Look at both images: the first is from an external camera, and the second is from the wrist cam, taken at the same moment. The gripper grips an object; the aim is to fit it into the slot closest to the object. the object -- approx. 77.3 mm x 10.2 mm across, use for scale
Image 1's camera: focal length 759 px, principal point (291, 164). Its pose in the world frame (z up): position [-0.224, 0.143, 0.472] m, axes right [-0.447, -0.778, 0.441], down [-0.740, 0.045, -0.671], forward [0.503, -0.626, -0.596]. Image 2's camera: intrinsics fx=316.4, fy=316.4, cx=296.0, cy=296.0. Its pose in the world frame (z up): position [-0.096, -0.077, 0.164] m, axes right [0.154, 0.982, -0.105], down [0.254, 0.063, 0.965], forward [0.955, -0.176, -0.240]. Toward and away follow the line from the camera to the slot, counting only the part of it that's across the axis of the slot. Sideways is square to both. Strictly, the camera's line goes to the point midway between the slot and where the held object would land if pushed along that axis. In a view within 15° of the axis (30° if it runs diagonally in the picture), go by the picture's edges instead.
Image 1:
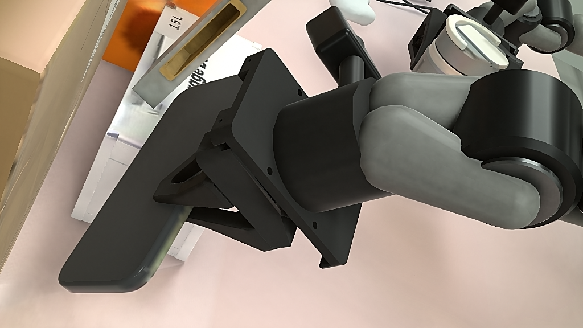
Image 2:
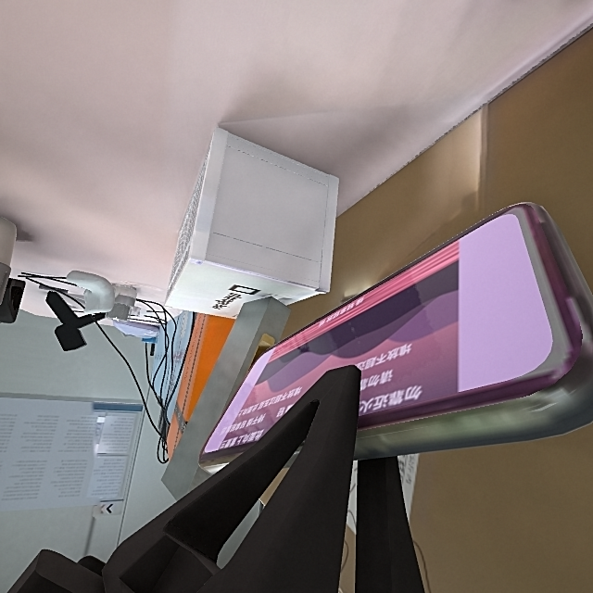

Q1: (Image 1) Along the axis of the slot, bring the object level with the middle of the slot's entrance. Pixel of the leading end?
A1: (241, 54)
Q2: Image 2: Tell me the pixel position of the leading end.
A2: (235, 406)
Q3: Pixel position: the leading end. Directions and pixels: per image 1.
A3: (222, 83)
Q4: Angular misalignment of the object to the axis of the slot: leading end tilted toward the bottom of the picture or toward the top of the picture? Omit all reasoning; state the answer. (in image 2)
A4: down
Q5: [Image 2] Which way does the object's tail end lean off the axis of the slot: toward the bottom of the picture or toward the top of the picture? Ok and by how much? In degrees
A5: up, 18.2°
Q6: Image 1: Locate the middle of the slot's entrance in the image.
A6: (201, 41)
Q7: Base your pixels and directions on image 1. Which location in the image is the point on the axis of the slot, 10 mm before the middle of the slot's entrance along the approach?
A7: (196, 47)
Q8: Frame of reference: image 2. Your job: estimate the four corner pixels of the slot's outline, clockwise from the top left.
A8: (261, 339), (272, 345), (231, 446), (218, 442)
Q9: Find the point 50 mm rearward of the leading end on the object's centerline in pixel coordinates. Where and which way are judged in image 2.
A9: (283, 386)
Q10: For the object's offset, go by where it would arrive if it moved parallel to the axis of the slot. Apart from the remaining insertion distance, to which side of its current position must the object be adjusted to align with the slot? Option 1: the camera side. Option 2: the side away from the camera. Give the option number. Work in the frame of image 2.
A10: 2
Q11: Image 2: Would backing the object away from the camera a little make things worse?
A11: No
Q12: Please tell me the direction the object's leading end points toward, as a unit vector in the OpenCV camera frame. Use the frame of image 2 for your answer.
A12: [-0.59, 0.43, 0.68]
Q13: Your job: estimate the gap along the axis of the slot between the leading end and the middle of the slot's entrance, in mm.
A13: 43.5 mm
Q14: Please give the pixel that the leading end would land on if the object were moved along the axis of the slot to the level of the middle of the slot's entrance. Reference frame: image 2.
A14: (207, 397)
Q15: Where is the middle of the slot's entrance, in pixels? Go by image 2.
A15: (247, 390)
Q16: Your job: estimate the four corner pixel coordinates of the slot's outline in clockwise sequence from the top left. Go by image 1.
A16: (163, 66), (230, 2), (241, 13), (174, 76)
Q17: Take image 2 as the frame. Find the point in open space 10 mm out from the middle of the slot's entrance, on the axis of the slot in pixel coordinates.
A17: (253, 391)
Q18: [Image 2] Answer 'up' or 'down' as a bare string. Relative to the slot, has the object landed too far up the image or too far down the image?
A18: down
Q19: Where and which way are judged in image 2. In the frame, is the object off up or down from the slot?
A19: down
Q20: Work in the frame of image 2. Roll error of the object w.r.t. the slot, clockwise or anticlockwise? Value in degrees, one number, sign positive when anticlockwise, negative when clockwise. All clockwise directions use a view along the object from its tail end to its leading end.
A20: -15.8
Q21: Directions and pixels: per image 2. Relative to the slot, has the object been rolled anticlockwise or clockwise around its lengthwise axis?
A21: clockwise
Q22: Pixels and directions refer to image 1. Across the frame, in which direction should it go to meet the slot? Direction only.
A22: left
